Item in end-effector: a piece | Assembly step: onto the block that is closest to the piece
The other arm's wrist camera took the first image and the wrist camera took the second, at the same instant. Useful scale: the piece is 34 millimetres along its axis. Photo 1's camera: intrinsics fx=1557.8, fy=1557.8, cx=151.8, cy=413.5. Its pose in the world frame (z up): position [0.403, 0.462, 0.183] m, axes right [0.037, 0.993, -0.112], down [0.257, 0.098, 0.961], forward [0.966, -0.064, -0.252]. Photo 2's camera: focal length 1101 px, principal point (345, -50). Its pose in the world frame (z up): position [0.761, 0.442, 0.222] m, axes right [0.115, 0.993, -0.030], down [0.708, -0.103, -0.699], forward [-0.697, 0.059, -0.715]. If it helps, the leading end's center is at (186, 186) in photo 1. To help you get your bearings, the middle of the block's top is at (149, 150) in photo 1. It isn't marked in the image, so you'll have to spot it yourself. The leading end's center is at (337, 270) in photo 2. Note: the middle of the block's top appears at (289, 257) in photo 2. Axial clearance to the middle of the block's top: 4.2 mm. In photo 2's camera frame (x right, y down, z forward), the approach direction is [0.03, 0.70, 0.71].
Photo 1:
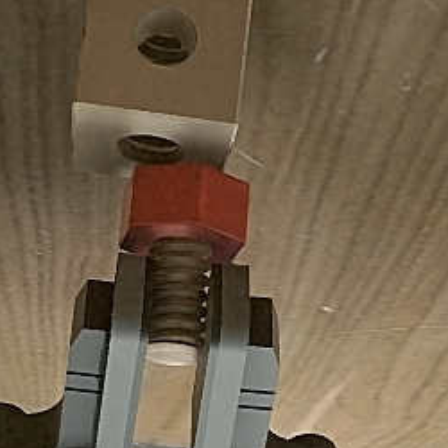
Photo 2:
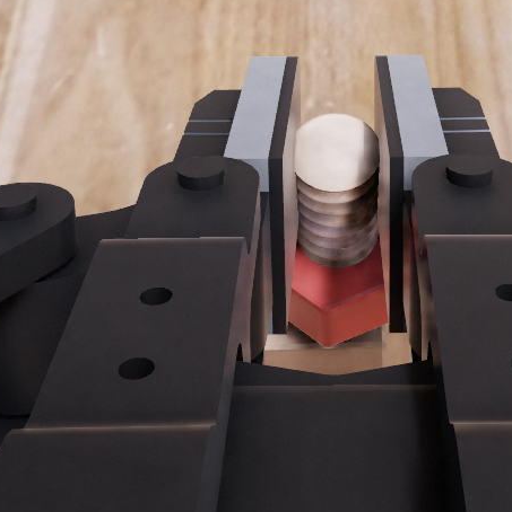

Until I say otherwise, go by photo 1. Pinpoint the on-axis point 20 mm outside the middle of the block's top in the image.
(137, 250)
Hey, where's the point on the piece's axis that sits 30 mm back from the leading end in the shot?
(173, 337)
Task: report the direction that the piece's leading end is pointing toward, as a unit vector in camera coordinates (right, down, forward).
[0.09, -0.97, 0.24]
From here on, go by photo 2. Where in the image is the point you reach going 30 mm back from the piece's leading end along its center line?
(335, 163)
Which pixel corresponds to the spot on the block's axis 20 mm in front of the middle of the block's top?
(280, 190)
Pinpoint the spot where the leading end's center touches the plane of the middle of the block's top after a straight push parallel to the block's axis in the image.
(338, 283)
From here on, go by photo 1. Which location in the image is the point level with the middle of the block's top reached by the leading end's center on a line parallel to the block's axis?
(188, 165)
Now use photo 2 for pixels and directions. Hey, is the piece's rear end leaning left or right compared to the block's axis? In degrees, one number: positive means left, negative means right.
-1
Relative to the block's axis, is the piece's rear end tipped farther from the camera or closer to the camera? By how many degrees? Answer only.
Closer, 1°
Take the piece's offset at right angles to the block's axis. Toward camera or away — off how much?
5 mm toward the camera.
